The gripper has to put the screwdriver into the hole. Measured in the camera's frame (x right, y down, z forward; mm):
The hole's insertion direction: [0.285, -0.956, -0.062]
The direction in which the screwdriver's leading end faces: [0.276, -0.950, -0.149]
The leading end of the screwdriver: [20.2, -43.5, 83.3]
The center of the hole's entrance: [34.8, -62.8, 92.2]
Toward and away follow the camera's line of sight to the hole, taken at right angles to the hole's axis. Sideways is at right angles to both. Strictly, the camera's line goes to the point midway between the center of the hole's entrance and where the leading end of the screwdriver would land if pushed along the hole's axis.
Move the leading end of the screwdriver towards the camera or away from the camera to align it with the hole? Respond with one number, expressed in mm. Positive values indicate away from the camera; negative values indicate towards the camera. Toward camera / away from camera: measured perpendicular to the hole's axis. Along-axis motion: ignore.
11.3
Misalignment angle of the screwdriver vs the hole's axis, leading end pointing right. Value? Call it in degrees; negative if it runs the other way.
0
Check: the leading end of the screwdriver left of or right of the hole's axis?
left
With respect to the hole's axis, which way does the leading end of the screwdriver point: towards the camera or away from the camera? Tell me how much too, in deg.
towards, 5°
